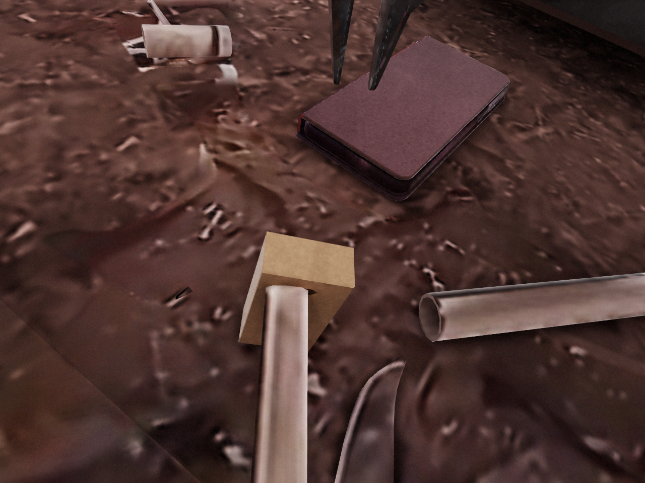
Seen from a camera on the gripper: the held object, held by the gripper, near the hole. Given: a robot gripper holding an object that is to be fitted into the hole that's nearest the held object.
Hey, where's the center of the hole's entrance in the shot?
(295, 290)
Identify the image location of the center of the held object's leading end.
(286, 288)
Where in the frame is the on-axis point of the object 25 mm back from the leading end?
(283, 362)
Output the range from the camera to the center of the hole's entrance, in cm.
13.9 cm
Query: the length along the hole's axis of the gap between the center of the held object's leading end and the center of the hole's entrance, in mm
0.6
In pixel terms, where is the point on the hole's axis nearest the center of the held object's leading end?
(295, 292)
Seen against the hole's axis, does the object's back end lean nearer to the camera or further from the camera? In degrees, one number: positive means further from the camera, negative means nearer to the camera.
-1
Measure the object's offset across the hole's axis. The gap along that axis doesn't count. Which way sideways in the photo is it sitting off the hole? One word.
left
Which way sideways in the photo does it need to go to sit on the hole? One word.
right
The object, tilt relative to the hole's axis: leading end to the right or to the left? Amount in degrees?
2 degrees left
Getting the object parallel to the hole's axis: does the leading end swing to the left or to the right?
right
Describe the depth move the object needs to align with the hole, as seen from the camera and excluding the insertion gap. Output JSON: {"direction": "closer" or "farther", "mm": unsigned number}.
{"direction": "farther", "mm": 2.1}
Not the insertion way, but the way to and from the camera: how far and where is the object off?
2.1 mm too close to the camera
